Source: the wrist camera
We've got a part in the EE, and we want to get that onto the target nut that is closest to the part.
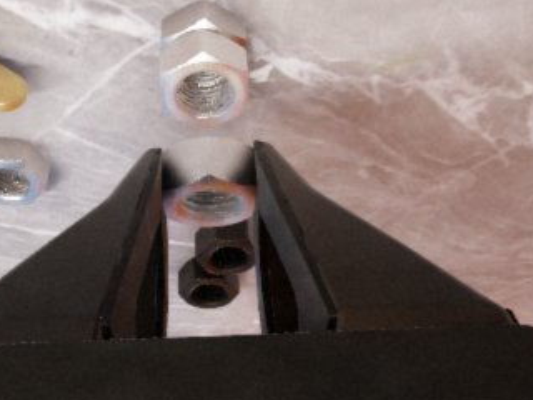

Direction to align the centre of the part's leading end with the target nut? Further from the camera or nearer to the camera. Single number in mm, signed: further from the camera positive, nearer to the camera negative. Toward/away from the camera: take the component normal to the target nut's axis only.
3

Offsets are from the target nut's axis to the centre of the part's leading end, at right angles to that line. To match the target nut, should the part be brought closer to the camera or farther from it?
Farther

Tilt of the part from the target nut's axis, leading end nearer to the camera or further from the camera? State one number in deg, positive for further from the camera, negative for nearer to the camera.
-14.2

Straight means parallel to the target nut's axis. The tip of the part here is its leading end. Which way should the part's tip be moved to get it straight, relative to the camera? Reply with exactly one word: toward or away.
away
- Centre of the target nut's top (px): x=204, y=95
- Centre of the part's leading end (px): x=208, y=162
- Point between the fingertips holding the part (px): x=208, y=169
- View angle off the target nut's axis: 40.1°
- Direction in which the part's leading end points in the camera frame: [-0.03, -0.89, 0.45]

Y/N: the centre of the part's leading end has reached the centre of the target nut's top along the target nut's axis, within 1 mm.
No
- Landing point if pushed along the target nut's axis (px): x=206, y=88
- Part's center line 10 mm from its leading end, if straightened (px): x=209, y=194
